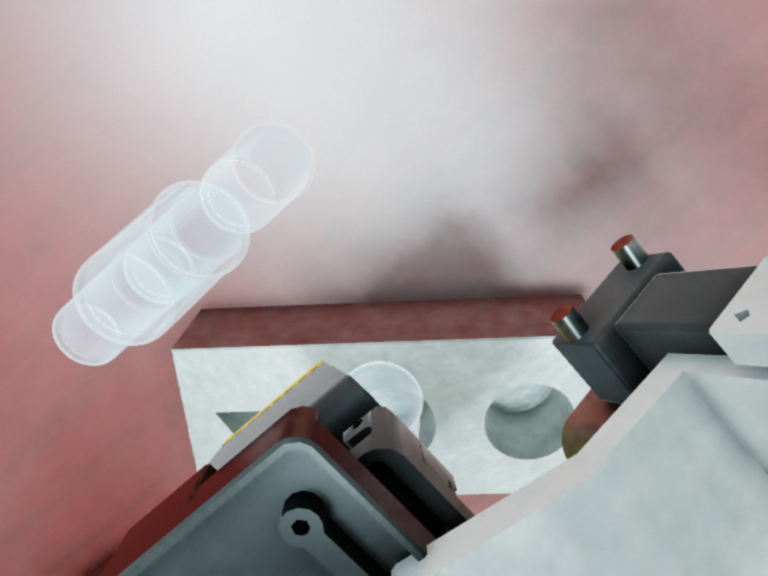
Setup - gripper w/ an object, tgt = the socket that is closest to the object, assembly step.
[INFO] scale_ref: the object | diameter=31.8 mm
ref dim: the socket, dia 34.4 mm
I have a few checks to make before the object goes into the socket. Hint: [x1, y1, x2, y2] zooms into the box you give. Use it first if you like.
[330, 260, 550, 480]
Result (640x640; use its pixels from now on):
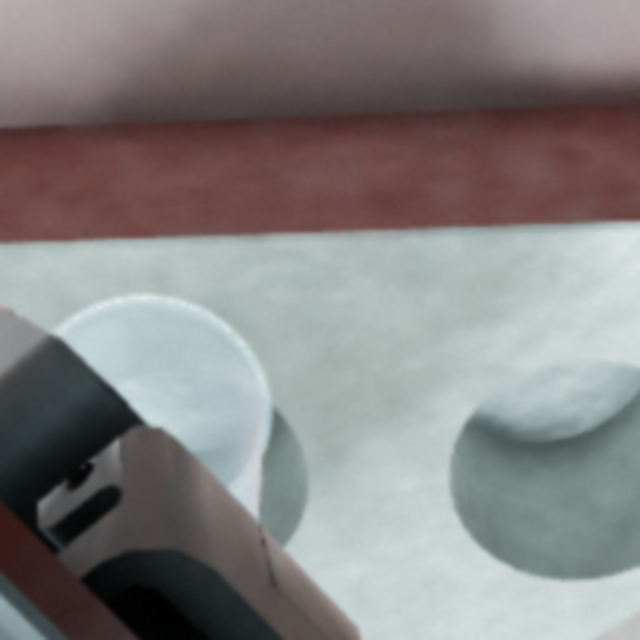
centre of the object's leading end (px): (145, 411)
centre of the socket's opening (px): (178, 484)
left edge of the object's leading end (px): (19, 404)
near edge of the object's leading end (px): (151, 293)
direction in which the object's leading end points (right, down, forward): [0.03, -0.24, 0.97]
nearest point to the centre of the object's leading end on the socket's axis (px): (177, 507)
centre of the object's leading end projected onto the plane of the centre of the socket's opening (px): (147, 389)

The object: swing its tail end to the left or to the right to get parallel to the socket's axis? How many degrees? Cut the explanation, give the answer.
0.1 degrees left

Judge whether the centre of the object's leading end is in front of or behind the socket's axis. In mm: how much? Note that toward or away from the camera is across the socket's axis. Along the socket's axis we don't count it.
14 mm in front

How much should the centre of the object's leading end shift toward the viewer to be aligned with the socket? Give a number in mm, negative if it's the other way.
-14

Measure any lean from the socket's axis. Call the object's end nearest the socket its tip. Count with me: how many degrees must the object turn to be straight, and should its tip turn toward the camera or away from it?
8.3 degrees, toward the camera.

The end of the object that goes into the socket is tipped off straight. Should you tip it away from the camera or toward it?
toward
